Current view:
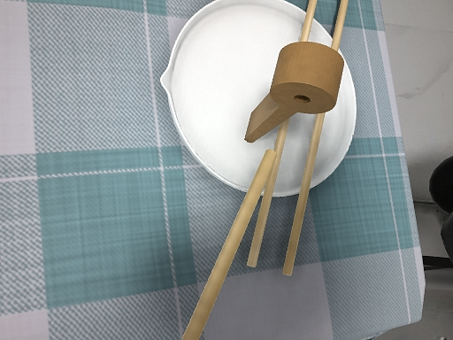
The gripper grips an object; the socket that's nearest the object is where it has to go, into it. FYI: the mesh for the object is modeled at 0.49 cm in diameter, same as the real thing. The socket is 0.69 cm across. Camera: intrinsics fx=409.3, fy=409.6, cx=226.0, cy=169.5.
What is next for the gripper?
Swing the object's back end 8° right and 14° away from the camera, pivoting on its leading end. Move the object 6.9 mm right and 2.6 mm away from the camera. Then push it straight in.
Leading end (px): (271, 152)
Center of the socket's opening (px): (302, 99)
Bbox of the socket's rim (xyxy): [293, 95, 310, 103]
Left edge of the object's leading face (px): (265, 150)
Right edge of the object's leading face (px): (277, 154)
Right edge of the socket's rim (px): (310, 101)
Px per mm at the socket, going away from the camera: 1.1
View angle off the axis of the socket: 64°
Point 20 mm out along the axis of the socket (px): (291, 143)
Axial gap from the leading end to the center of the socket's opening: 26.2 mm
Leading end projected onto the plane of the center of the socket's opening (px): (286, 92)
